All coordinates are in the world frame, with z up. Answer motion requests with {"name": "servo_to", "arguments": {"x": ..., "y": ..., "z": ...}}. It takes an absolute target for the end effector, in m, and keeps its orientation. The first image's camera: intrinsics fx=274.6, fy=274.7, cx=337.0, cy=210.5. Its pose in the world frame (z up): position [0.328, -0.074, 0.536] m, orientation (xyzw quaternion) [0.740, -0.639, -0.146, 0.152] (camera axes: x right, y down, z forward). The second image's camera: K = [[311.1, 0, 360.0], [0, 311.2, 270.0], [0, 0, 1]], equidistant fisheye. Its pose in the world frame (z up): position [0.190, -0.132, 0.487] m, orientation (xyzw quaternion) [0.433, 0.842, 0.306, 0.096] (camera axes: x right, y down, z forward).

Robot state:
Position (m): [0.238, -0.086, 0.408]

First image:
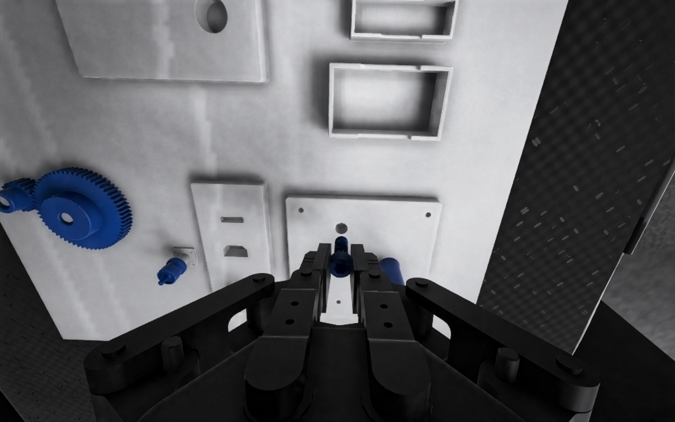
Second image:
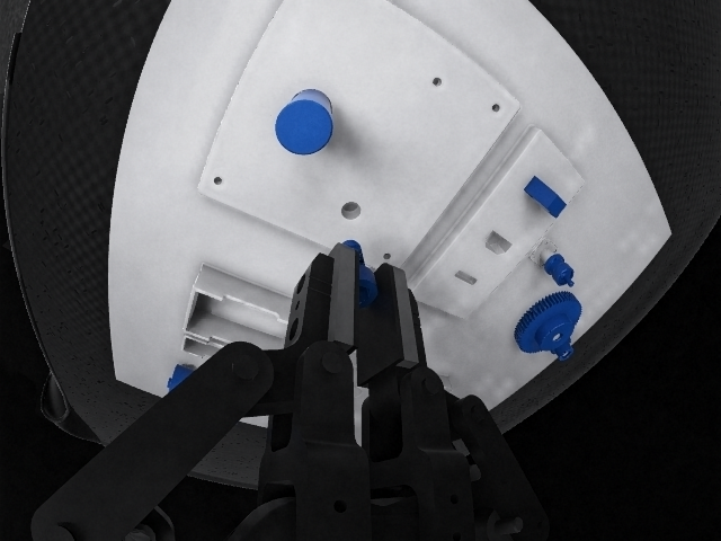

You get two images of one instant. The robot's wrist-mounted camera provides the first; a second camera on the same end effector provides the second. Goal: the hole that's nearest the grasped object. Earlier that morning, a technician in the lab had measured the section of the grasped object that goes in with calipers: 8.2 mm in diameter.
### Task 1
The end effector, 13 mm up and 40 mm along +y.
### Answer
{"name": "servo_to", "arguments": {"x": 0.238, "y": -0.046, "z": 0.421}}
